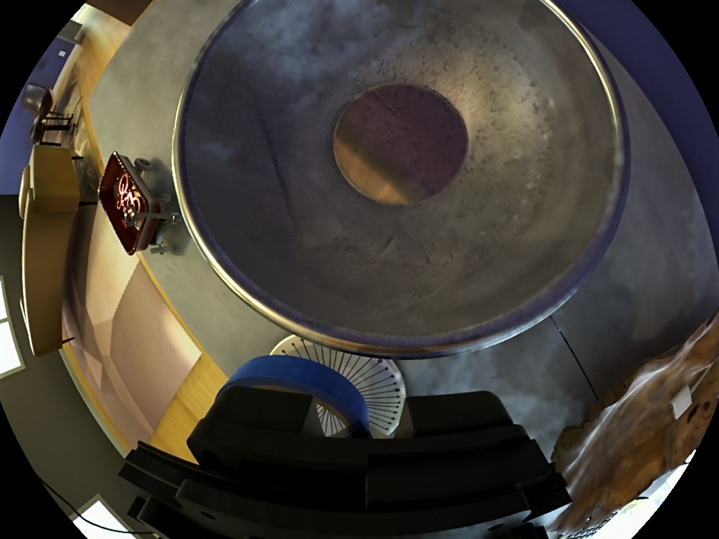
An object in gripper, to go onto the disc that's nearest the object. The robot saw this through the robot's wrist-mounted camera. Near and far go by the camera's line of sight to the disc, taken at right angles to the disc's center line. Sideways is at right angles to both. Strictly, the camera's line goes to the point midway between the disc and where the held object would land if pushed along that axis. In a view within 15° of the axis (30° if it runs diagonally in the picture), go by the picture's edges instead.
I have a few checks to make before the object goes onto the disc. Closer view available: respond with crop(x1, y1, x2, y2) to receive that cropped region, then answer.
crop(140, 199, 480, 539)
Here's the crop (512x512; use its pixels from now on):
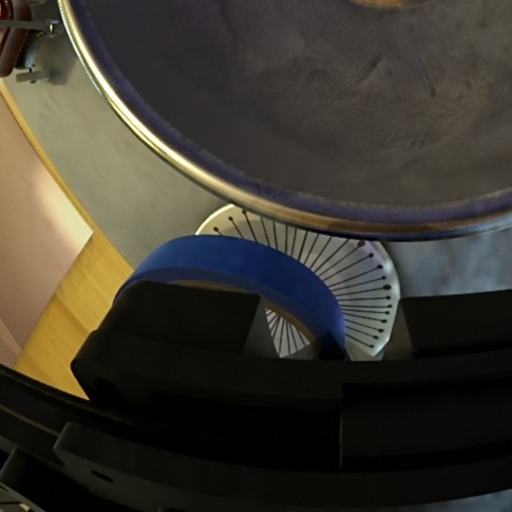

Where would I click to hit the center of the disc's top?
(285, 299)

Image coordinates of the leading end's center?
(233, 330)

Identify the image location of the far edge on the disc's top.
(247, 360)

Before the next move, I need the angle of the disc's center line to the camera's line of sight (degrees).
39°

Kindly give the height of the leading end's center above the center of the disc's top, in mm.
25.0 mm

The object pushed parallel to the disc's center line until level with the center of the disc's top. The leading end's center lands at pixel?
(253, 299)

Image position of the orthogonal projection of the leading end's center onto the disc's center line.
(268, 332)

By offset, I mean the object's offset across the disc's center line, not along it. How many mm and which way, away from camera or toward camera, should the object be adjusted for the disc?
9.6 mm toward the camera.

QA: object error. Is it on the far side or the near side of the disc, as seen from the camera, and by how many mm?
Far side, 9.6 mm

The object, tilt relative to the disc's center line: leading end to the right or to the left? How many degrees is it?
left, 9°

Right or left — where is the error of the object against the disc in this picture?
Left

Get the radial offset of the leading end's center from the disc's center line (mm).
16.2 mm
